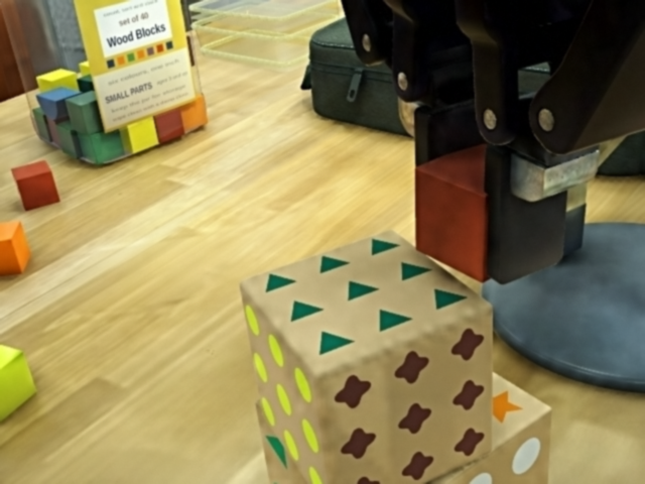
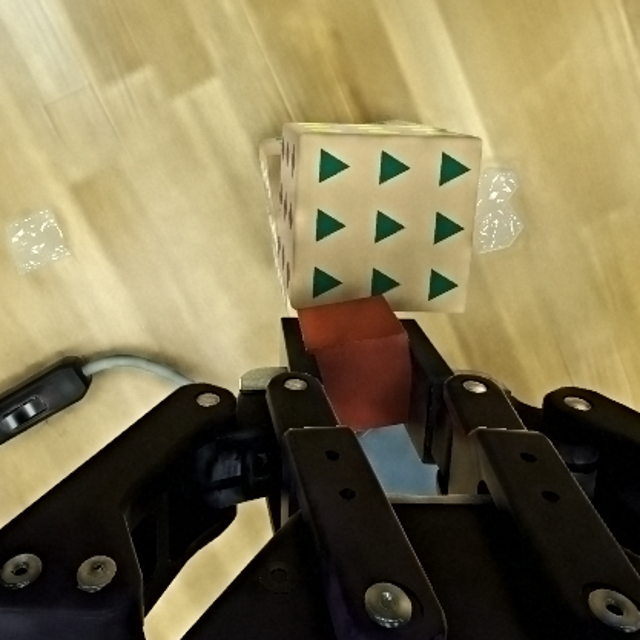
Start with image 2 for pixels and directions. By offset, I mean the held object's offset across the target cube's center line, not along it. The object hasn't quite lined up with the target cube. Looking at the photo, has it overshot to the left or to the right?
It has overshot to the left.
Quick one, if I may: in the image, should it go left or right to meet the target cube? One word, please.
right
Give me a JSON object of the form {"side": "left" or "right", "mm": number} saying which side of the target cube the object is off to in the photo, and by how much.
{"side": "left", "mm": 12.0}
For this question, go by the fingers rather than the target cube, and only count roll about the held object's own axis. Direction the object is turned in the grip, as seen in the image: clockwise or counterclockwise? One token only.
counterclockwise
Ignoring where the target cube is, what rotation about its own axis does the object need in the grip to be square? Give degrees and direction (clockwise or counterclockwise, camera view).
11° clockwise
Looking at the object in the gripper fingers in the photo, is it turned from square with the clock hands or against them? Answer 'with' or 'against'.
against
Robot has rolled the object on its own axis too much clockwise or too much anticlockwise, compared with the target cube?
anticlockwise
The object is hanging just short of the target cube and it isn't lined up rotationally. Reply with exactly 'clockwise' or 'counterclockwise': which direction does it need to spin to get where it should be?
clockwise
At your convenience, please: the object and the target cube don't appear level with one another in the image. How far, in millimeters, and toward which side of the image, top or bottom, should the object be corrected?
Toward the top, 32.3 mm
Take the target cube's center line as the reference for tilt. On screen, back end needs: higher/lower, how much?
Higher, 2°
